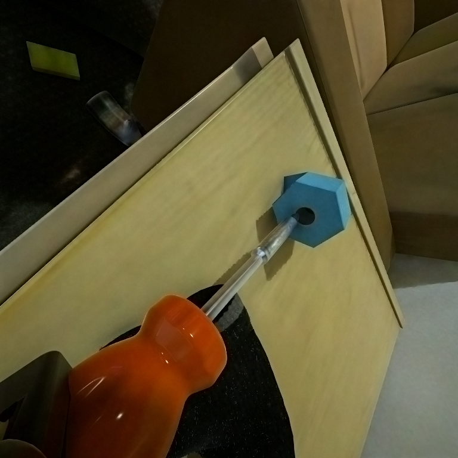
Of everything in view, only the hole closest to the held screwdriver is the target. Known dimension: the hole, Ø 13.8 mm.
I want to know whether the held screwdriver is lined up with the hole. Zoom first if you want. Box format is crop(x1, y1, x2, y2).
crop(250, 160, 350, 260)
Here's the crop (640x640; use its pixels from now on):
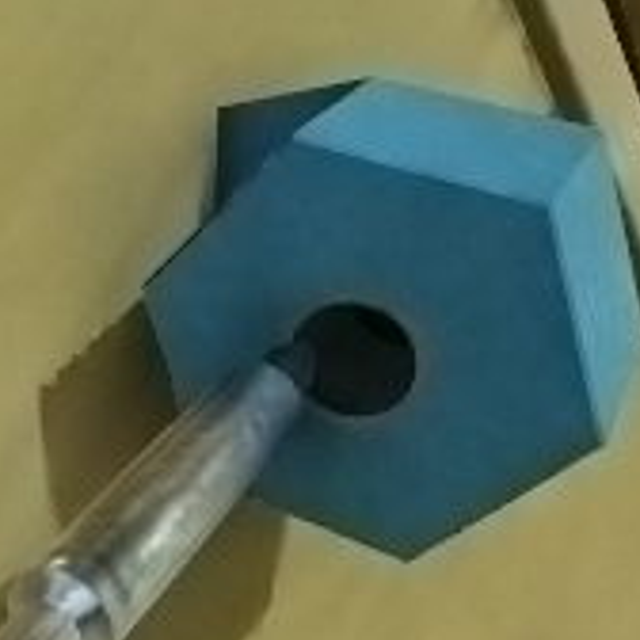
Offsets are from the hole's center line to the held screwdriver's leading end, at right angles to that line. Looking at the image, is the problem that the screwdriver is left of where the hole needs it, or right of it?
It's left of it.
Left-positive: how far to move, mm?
-4.9 mm
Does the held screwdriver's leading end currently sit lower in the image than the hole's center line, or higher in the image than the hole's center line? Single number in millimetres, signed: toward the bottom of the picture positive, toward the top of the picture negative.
-0.1
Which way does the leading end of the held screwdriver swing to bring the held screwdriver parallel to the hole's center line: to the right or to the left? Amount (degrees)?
0°
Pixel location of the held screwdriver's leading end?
[306, 349]
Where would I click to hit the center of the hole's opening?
[351, 360]
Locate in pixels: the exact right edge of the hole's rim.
[414, 377]
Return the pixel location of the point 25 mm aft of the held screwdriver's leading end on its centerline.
[223, 440]
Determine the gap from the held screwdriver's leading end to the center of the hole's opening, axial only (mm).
0.4
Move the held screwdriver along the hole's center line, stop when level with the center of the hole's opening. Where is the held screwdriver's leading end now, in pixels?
[307, 348]
